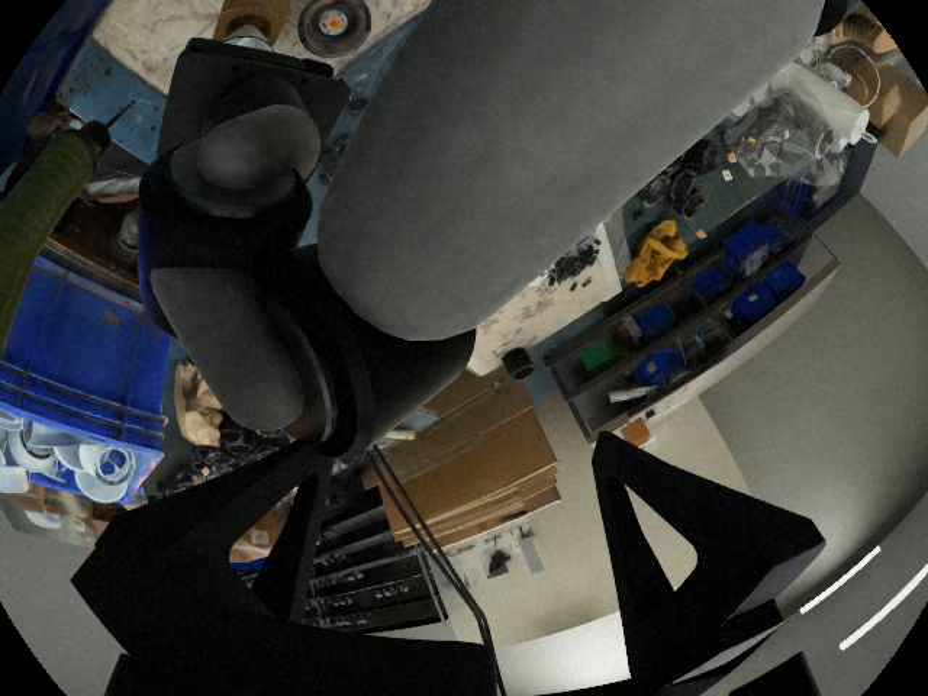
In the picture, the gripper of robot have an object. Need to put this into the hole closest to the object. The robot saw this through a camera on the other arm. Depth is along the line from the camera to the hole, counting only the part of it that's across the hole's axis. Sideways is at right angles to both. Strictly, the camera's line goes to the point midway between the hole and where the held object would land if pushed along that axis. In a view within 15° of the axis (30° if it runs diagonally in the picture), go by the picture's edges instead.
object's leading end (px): (248, 30)
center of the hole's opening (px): (248, 30)
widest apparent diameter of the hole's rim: 47 px
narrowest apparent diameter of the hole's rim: 30 px
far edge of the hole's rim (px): (244, 44)
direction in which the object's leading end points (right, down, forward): [-0.10, -0.99, -0.09]
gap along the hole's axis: 2 mm
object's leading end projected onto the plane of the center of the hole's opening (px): (248, 28)
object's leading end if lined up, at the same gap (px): (247, 32)
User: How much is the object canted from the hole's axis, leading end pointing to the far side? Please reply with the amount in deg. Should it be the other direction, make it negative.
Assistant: 2
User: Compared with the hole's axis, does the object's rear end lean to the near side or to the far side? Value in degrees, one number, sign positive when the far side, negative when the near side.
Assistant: -2
